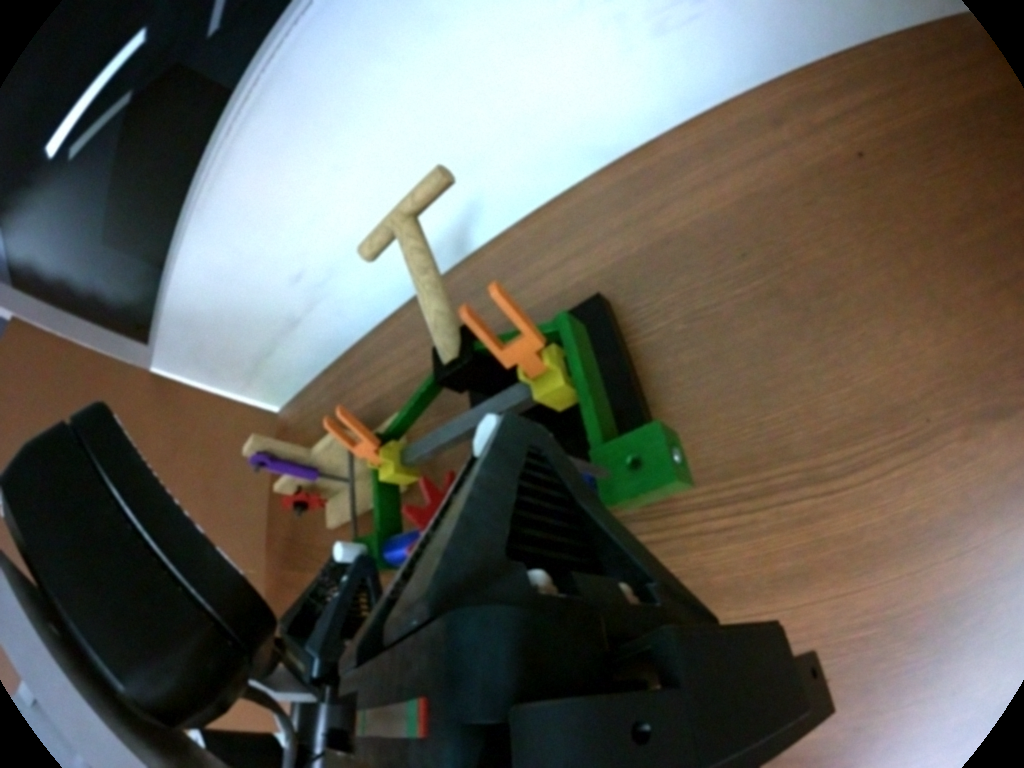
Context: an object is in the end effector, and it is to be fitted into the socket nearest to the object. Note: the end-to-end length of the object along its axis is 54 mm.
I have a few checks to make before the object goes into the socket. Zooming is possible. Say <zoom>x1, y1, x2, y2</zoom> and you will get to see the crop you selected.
<zoom>570, 430, 670, 530</zoom>
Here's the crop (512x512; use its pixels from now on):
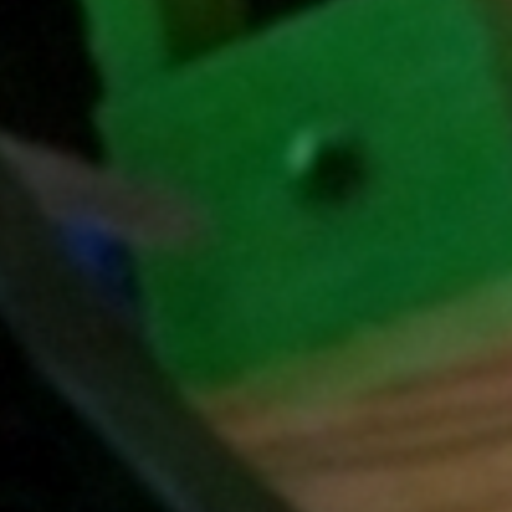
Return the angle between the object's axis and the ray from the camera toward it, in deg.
48
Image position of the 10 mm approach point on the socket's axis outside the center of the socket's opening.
(281, 152)
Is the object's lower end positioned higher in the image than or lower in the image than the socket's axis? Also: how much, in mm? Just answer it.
7 mm lower
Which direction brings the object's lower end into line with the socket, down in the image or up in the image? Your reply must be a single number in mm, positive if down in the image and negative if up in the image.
-7
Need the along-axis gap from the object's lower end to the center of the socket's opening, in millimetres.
22
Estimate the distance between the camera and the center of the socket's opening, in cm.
17.7 cm
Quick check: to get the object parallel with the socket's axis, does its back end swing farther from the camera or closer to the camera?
closer
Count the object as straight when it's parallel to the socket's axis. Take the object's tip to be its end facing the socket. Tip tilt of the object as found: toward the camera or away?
As found, the tip is tilted 20° toward the camera.
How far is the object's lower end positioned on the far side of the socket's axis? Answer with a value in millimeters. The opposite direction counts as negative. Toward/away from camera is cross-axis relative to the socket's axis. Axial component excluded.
-2
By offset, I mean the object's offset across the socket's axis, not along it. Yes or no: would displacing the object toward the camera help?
No
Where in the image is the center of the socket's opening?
(330, 170)
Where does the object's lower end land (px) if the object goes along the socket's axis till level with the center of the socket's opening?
(322, 260)
